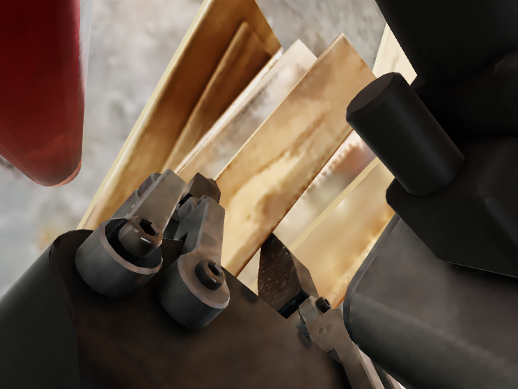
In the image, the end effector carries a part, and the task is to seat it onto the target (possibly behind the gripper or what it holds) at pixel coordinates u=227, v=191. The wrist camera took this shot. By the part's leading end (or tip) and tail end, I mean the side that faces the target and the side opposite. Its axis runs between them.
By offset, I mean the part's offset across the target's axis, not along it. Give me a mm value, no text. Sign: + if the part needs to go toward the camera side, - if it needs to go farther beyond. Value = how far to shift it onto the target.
22.5
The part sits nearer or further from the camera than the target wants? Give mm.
Further, 22.5 mm.
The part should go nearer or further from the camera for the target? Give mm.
Nearer, 22.5 mm.
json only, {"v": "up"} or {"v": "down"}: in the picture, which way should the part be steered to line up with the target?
{"v": "down"}
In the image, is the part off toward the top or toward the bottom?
Top
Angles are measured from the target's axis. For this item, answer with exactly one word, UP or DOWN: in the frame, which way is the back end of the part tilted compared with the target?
UP
